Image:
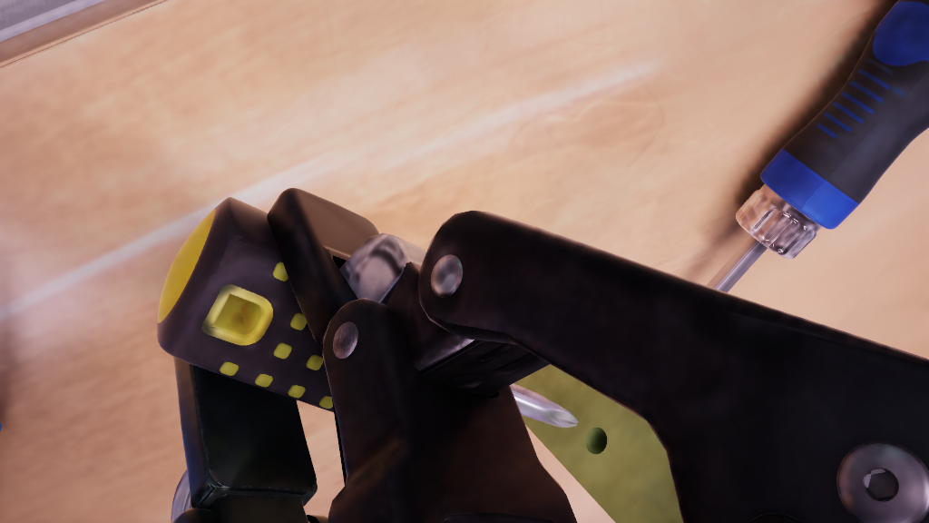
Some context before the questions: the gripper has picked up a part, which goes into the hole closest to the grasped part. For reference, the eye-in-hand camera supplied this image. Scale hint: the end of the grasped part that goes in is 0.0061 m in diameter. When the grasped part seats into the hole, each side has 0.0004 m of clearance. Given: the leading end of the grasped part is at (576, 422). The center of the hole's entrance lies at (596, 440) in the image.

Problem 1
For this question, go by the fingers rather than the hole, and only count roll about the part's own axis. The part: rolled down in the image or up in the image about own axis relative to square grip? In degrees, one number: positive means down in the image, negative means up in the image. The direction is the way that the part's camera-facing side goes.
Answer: -24
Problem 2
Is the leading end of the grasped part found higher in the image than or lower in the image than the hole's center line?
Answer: Higher
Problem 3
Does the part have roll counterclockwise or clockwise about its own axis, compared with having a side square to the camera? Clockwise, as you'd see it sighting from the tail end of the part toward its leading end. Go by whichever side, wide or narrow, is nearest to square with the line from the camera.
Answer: Clockwise
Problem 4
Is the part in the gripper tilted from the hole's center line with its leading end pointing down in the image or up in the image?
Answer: Down
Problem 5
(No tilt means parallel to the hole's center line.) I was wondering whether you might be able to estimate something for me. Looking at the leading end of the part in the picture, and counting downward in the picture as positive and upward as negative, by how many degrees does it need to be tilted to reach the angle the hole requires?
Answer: -5°
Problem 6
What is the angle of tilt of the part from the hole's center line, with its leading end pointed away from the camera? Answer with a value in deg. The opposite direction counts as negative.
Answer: -9
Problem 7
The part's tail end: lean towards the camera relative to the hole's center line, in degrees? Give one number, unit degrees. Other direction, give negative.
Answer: -9
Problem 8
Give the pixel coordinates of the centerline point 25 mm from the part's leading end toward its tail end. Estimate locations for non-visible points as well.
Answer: (499, 391)
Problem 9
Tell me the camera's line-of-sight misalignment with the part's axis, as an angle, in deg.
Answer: 49
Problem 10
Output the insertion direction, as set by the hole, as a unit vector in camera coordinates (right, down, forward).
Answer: [0.73, 0.32, 0.60]
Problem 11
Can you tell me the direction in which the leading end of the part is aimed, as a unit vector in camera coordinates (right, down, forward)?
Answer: [0.79, 0.40, 0.45]
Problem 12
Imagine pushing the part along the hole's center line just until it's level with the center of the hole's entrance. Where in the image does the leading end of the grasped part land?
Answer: (599, 429)
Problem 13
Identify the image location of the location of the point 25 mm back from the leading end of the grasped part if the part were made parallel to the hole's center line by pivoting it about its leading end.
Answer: (507, 404)
